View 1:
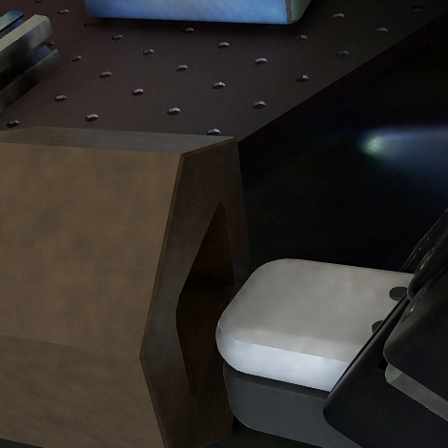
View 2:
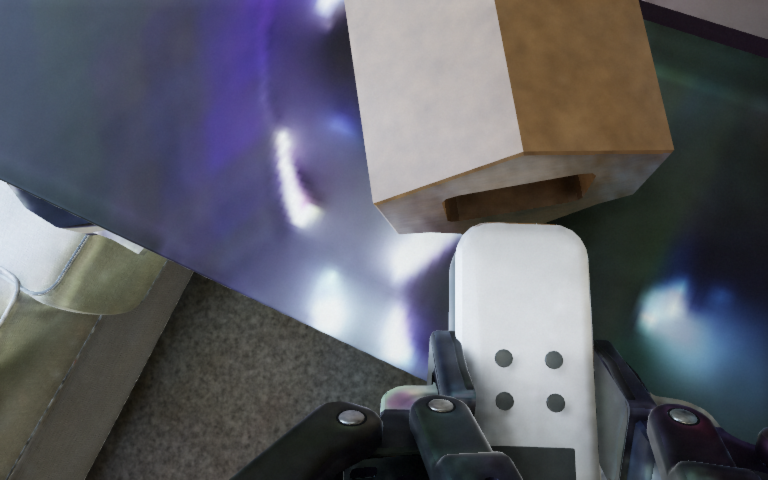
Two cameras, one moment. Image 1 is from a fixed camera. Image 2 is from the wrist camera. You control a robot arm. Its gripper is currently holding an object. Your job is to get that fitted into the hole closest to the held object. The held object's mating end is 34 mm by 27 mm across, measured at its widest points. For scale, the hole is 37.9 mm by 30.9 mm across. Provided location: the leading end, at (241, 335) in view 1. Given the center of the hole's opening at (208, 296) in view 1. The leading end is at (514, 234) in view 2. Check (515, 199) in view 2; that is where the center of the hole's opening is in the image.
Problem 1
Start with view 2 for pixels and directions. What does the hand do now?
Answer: Tilt the object's rear end 8 degrees to the right and 8 degrees further from the camera, pivoting on its leading end. Turn it 9 degrees anticlockwise, as seen from its rear end. Move the object 2.2 mm to the right and 10.2 mm nearer to the camera. Then push it straight in.
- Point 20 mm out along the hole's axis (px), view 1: (294, 307)
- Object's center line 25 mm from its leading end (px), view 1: (344, 354)
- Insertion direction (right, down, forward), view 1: [-0.94, -0.10, 0.33]
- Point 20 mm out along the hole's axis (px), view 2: (529, 274)
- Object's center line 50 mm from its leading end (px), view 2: (519, 421)
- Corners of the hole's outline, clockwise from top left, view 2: (440, 198), (599, 170), (581, 200), (448, 223)
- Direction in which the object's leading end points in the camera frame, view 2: [0.03, -0.96, 0.29]
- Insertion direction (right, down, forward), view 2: [-0.14, -0.97, 0.19]
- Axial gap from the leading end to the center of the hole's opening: 7.2 mm
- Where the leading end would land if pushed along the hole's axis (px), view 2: (509, 208)
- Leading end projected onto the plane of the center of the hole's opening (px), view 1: (211, 330)
